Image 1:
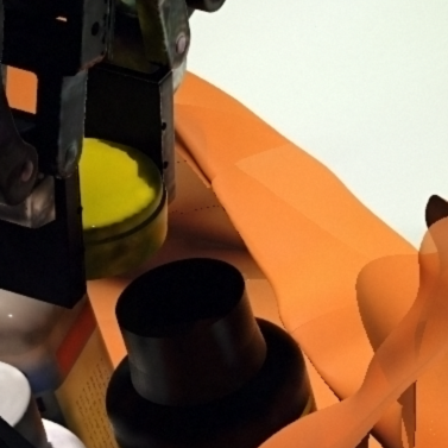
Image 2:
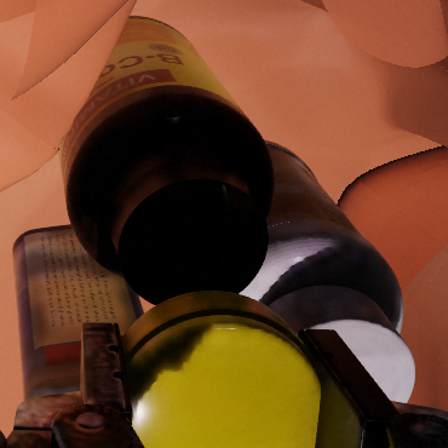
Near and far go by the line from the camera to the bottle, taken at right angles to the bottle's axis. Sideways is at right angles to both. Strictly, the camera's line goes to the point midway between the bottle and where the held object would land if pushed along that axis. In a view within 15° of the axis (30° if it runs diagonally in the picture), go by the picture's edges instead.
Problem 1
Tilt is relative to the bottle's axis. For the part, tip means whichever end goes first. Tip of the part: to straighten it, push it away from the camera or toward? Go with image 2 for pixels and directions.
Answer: Toward

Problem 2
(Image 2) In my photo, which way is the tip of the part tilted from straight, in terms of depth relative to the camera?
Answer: Away from the camera

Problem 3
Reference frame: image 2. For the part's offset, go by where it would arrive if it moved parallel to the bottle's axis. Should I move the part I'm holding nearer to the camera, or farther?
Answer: I should move it nearer.

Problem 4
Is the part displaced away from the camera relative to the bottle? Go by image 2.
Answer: Yes

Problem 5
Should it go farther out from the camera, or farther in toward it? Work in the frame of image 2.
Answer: Farther in toward the camera, 20.1 mm.

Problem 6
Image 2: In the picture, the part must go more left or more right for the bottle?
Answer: More right

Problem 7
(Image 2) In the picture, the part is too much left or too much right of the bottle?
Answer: Too much left

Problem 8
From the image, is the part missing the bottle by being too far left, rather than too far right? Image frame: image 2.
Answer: Yes
